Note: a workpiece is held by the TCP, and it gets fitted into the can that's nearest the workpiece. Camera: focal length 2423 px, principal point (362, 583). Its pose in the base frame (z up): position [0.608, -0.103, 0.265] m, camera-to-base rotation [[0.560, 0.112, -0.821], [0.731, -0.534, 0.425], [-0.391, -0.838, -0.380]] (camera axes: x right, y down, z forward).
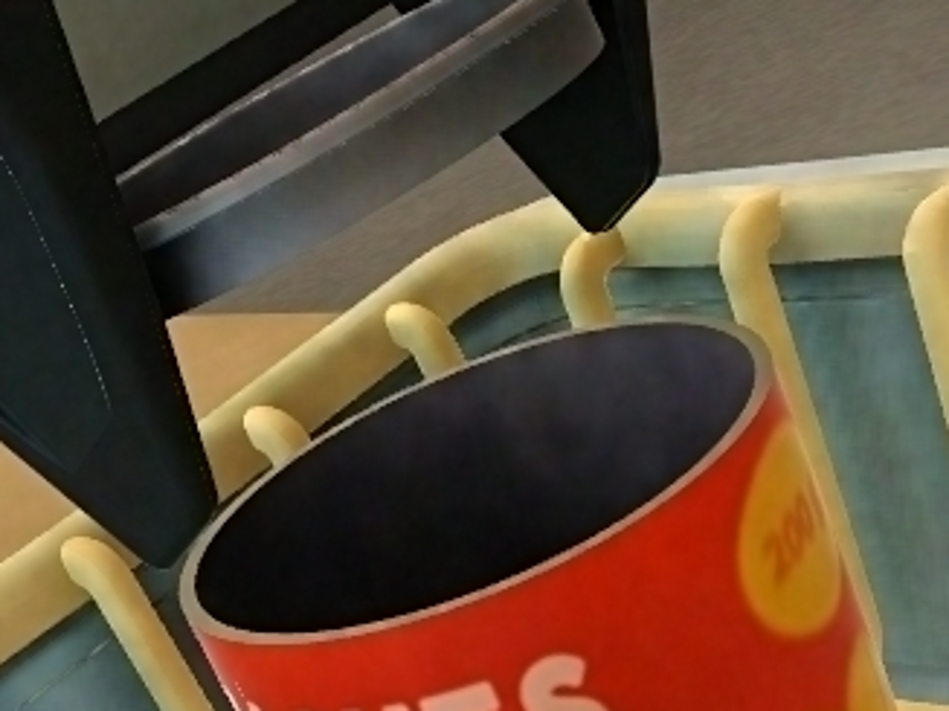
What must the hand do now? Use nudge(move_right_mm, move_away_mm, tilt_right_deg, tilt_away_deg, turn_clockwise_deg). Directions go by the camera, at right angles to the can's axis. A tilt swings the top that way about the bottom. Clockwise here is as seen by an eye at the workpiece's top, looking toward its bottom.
nudge(1.6, -2.5, 5, -7, 0)
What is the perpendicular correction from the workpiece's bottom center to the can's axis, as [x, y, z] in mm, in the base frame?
[2.9, 0.1, 0.0]
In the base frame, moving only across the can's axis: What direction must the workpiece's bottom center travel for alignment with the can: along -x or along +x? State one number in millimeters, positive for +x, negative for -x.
2.9
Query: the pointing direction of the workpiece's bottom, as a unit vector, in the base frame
[0.15, 0.02, -0.99]
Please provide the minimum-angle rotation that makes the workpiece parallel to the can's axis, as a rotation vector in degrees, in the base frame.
[-1, 8, 0]
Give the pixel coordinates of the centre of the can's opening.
(470, 471)
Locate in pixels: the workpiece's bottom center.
(329, 191)
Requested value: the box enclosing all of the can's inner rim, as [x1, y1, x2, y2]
[196, 324, 756, 640]
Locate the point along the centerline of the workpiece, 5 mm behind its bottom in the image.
(303, 144)
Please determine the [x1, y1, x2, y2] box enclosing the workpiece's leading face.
[63, 36, 605, 351]
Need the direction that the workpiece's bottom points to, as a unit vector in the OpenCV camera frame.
[0.48, 0.83, 0.27]
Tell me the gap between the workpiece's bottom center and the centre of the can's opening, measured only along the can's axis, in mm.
30.5
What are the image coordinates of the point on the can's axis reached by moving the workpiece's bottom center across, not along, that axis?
(347, 190)
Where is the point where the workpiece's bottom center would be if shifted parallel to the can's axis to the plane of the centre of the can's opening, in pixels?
(452, 469)
